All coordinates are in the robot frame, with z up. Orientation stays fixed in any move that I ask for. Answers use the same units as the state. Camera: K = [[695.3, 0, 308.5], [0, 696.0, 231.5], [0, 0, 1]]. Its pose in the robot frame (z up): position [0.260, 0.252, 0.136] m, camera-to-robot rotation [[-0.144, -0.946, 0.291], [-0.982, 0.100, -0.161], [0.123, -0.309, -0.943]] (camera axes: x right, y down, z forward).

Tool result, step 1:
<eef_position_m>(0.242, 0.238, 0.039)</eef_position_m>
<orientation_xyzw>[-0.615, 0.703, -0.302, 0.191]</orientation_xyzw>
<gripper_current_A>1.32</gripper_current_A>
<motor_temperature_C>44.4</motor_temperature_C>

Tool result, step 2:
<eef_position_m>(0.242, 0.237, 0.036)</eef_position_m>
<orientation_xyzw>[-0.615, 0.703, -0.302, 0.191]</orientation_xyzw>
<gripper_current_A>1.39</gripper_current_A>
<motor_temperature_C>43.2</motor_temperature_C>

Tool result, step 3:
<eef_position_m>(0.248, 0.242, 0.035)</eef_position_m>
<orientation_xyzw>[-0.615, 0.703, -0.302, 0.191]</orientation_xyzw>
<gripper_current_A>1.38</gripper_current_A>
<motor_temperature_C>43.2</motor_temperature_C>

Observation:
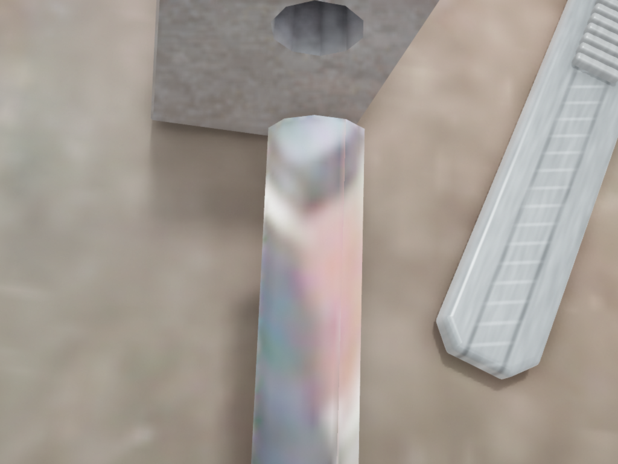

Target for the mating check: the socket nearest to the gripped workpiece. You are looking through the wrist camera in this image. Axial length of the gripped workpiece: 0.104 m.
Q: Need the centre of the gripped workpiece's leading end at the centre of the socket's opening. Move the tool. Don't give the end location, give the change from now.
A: (0.020, -0.003, -0.003)
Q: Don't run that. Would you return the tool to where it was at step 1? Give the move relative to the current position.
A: (-0.006, -0.004, 0.004)
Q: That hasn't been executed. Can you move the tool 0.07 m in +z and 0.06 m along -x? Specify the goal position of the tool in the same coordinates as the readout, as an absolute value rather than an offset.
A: (0.188, 0.242, 0.105)
